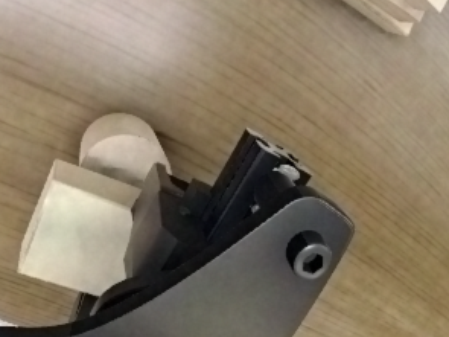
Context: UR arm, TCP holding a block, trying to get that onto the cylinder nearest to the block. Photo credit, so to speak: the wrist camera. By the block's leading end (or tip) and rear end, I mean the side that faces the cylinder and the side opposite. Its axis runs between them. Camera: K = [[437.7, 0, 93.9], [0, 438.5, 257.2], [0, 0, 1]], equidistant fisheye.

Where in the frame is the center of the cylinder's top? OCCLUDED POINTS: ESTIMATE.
[125, 179]

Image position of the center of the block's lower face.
[134, 235]

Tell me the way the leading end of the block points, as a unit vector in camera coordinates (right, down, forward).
[-0.02, -0.59, 0.81]

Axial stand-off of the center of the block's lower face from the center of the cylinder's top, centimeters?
1.42 cm

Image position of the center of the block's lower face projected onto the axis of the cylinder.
[129, 198]

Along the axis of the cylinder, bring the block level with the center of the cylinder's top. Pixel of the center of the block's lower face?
[130, 214]

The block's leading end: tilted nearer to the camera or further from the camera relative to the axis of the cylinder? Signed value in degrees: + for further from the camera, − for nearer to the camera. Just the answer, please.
-4

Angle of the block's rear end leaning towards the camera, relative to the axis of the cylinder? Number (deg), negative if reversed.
-4

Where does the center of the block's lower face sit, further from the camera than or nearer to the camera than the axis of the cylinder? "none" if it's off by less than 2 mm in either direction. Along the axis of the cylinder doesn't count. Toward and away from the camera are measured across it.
further
